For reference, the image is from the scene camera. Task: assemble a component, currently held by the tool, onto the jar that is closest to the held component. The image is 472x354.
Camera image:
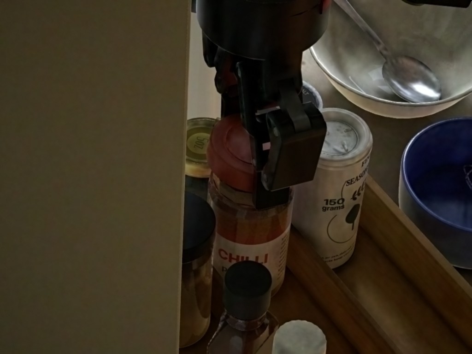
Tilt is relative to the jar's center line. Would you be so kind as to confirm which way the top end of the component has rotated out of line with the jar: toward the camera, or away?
Away
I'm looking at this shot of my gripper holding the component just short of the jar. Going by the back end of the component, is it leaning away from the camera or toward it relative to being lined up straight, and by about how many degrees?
Away from the camera, 3°
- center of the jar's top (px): (253,164)
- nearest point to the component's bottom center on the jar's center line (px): (253,158)
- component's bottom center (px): (250,159)
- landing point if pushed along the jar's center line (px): (250,165)
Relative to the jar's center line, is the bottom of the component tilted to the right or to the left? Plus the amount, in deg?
left, 8 deg
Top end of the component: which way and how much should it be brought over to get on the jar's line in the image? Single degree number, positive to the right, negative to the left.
-8°
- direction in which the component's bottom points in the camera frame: [-0.18, 0.69, 0.70]
